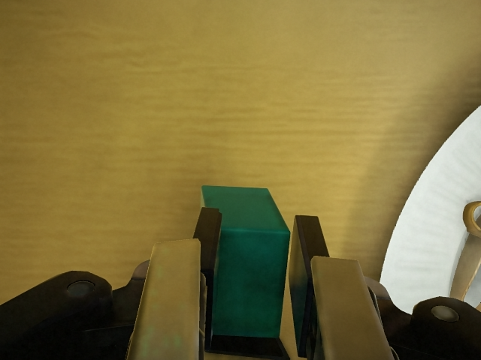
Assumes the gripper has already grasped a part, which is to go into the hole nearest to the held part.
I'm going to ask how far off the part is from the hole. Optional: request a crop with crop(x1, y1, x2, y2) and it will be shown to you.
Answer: crop(120, 140, 340, 360)
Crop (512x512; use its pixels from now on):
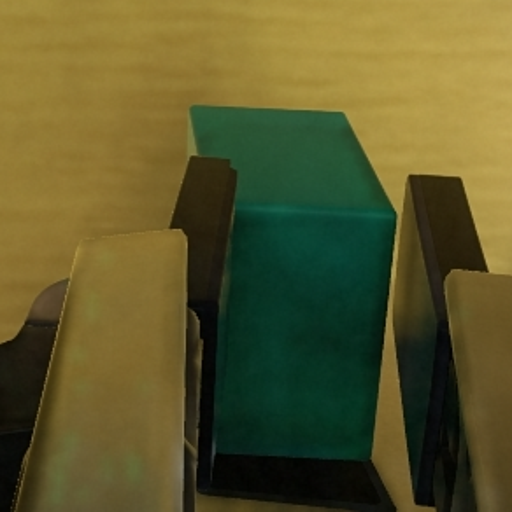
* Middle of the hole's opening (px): (276, 441)
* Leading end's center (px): (267, 385)
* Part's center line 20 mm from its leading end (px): (272, 255)
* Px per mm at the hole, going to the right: 7.1
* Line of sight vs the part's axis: 55 degrees
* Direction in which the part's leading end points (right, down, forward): [-0.03, 0.93, 0.36]

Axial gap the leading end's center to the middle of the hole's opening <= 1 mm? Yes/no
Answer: No
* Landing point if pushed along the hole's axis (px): (260, 458)
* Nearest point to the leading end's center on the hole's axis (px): (283, 370)

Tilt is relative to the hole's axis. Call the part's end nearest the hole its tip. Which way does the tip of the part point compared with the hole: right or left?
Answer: Right

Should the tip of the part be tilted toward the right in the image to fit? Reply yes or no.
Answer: no

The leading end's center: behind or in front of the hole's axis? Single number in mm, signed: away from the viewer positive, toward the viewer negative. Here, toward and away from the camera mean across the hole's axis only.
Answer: -6.0

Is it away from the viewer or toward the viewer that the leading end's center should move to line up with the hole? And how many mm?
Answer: 6.0 mm away

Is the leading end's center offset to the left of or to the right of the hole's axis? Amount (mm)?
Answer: 1.9 mm left

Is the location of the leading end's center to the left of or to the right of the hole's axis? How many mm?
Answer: 1.9 mm left

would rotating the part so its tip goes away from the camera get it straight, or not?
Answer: no

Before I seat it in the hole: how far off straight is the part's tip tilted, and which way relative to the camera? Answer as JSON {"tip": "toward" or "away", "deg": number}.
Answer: {"tip": "away", "deg": 14}
